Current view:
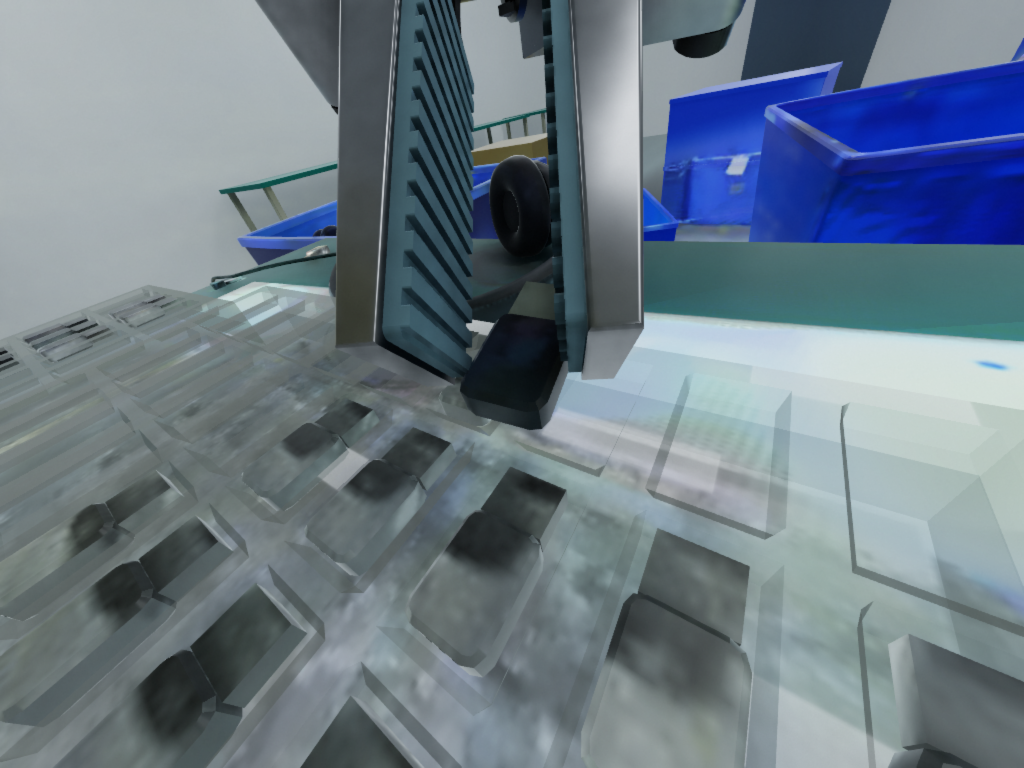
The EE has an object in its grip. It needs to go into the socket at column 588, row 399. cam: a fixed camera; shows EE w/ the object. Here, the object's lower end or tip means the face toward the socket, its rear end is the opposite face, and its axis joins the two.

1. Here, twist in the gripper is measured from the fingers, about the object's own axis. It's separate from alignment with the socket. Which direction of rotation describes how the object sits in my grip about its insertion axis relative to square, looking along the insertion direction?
Clockwise
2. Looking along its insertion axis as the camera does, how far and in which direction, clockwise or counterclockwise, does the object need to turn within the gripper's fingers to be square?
It needs to turn 18° counterclockwise in the fingers.
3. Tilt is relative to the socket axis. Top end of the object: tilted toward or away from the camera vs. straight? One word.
toward
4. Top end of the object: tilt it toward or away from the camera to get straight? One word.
away
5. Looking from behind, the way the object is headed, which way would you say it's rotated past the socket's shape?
Counterclockwise.
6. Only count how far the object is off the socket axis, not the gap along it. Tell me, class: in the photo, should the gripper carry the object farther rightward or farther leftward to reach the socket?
It should carry it farther rightward.
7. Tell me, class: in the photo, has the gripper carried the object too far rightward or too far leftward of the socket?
It has carried it too far leftward.
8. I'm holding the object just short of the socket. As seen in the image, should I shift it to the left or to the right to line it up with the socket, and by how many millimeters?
To the right, 10.3 mm
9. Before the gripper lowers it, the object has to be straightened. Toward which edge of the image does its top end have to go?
Left
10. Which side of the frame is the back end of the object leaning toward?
Right
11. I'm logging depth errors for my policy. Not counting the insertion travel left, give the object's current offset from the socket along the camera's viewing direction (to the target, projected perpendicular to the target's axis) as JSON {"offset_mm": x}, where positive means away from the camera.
{"offset_mm": -7.6}
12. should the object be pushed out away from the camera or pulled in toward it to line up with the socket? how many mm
pushed out away from the camera, 7.6 mm
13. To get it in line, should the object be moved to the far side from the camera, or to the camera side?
To the far side from the camera, 7.6 mm.
